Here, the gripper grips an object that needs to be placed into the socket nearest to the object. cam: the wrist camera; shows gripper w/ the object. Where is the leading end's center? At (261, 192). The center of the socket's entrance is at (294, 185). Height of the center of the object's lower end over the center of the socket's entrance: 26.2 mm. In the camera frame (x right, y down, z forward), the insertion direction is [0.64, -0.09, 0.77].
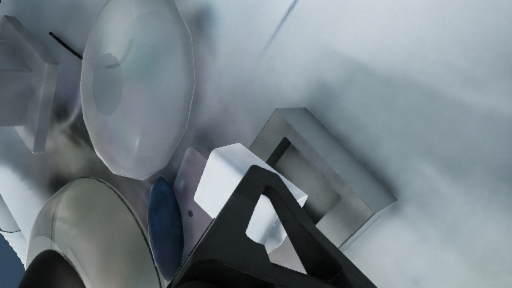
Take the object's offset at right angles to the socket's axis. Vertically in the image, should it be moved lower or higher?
Lower

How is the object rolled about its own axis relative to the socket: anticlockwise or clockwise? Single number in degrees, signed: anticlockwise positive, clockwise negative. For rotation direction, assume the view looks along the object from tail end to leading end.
+9.8

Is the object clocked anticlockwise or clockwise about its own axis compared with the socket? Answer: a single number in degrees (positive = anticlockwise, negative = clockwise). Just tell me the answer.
+9.8

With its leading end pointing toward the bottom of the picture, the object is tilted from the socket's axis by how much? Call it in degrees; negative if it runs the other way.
-5.1

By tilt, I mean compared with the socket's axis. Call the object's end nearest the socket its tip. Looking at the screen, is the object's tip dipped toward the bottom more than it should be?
No

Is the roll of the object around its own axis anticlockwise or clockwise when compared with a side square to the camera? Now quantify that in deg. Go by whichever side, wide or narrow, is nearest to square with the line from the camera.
anticlockwise, 32.4°

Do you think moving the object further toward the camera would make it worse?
No

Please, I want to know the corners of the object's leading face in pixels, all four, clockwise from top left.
(240, 141), (309, 194), (281, 243), (220, 189)

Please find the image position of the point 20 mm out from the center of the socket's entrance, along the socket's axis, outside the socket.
(273, 192)

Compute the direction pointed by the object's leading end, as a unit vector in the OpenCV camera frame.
[0.60, -0.17, 0.78]

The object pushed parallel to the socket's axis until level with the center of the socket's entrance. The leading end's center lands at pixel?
(289, 183)
